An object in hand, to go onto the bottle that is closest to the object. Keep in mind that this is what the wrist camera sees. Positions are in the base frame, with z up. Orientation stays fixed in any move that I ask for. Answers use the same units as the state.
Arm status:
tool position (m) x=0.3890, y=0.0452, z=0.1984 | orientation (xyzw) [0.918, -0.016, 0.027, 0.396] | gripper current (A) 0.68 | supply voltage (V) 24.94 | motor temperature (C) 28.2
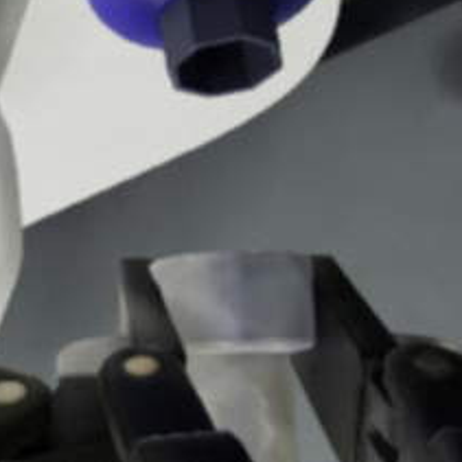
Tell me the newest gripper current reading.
0.68 A
